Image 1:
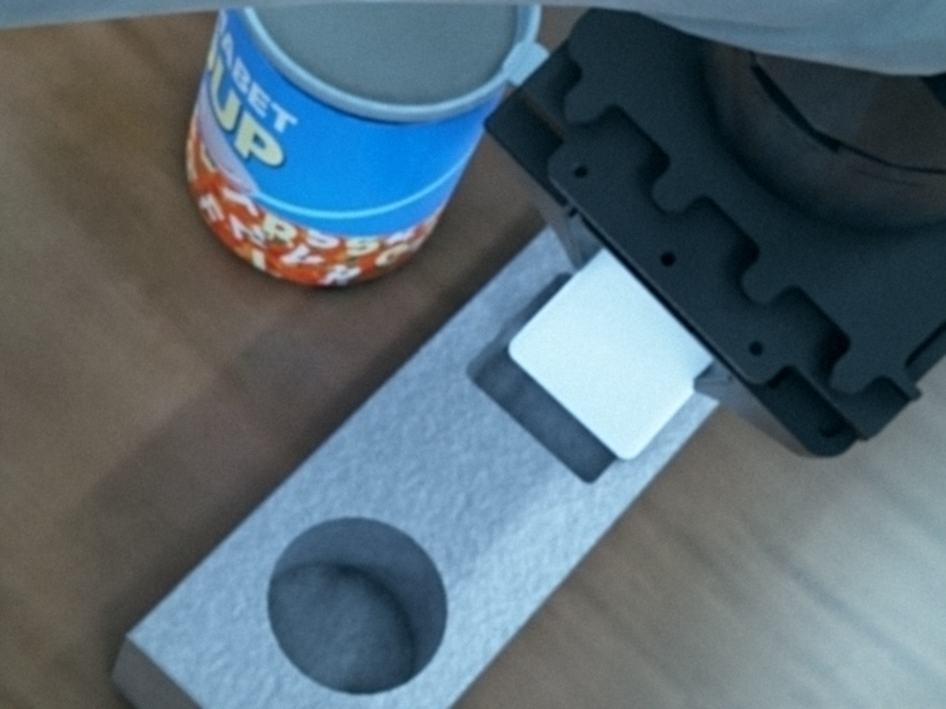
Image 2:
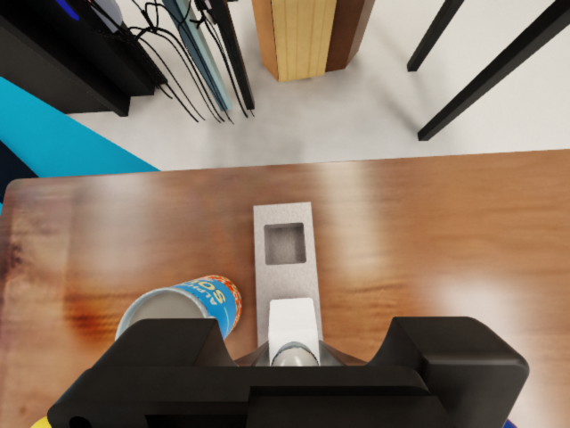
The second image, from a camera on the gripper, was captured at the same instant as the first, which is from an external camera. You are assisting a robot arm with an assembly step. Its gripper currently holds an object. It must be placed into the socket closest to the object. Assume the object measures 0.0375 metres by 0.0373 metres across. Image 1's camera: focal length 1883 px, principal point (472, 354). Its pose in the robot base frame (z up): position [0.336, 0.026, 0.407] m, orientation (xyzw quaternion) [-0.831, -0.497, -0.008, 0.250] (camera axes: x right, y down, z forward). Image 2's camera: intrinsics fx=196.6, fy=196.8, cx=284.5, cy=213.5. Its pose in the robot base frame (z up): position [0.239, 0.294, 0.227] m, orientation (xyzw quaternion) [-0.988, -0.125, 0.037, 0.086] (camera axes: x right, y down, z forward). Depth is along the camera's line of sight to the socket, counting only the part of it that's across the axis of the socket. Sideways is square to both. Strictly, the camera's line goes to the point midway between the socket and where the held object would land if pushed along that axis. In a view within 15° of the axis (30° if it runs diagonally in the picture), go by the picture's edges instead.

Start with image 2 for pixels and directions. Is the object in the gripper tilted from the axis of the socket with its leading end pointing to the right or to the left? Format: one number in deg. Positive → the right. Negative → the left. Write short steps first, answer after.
Leading end at (292, 320)
50 mm back along its center line: (294, 354)
If it were straight, that would be at (291, 348)
The difference has a component of 3.1 px to the right
At about 1.61 px/mm, that's 3.1 / 1.61 = 1.9 mm
Its back end leans asin(1.9 / 50) = 2° that way, so its leading end points to the left
So: -2

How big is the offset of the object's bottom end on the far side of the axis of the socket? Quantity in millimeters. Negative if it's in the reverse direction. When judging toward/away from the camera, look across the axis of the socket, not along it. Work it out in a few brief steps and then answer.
Image 2: leading end at (292, 320), socket at (289, 330)
Image 1: leading end at (615, 354), socket at (576, 375)
Let g be the gap along the axis, d the offset away from image 2's camera, and s the offset to the right in image 2
s ≈ 2.0 mm
In image 2 it looks -7.7 mm out along the axis: 0.35 g + 0.94 d - 0.01 s = -7.7
In image 1 it looks 9.2 mm out along the axis: 0.5 g - 0.84 d - 0.18 s = 9.2
Solving: g = 3.3 mm, d = -9.4 mm
So: -9.4

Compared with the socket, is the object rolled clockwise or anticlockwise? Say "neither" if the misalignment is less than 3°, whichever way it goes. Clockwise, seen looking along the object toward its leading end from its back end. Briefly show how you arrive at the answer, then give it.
Across its leading end, its midline runs from (271, 321) to (313, 318)
Matched to the socket, that would run from (271, 321) to (313, 319)
So it's rolled about 0°
So: neither

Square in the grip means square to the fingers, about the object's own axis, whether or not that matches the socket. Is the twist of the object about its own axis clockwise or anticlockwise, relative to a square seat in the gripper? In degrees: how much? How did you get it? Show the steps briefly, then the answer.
Across its leading end, its midline runs from (271, 321) to (313, 318)
Square in the fingers, that would run from (271, 320) to (314, 320)
So it's rolled about 3° anticlockwise
So: 3° anticlockwise

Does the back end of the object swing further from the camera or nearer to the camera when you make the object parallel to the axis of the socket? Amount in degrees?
4° nearer

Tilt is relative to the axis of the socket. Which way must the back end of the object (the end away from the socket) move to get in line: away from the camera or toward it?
Toward it

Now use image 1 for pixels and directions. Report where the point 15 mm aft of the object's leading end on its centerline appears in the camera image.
(635, 331)

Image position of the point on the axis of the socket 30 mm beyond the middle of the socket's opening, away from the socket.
(620, 319)

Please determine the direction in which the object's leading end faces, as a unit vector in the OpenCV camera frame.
[-0.23, 0.34, 0.91]

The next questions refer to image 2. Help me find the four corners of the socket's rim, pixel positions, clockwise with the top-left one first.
(267, 308), (310, 305), (313, 353), (269, 355)

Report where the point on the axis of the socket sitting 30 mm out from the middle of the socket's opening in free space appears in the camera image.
(288, 346)

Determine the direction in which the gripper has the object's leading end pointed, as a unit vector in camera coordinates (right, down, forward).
[0.02, 0.11, 0.99]

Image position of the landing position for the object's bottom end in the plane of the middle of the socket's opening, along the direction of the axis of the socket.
(292, 319)

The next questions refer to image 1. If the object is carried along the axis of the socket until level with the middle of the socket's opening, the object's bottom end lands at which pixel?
(610, 359)
